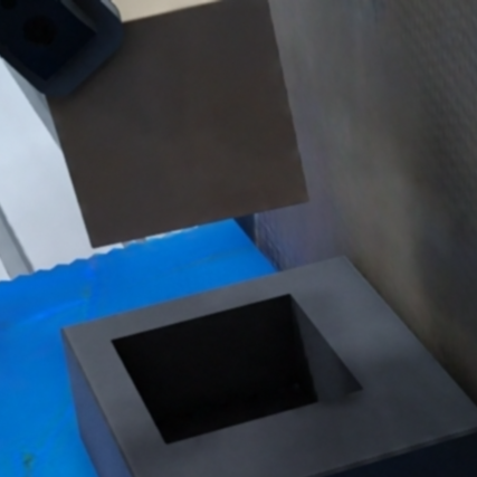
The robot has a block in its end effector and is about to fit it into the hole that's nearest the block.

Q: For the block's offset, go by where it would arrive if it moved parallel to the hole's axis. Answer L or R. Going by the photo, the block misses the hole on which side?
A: L
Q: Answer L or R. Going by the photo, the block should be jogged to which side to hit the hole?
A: R
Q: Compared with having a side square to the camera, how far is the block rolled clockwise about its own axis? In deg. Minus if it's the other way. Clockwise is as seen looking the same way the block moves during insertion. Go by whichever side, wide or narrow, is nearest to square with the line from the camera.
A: 4
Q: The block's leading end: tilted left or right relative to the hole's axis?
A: Right
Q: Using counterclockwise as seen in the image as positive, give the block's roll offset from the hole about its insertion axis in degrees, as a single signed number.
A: -15
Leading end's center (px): (195, 177)
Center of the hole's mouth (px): (232, 363)
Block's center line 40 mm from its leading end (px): (154, 14)
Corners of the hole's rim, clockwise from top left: (110, 340), (289, 293), (364, 389), (166, 444)
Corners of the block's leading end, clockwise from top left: (94, 154), (288, 111), (310, 202), (91, 250)
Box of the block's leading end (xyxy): [91, 111, 310, 250]
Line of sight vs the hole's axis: 56°
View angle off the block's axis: 64°
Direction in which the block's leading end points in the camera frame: [0.20, 0.81, 0.54]
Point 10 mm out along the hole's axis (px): (228, 330)
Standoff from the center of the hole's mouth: 52 mm
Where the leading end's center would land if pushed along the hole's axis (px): (217, 364)
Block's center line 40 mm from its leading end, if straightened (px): (176, 10)
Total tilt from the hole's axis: 7°
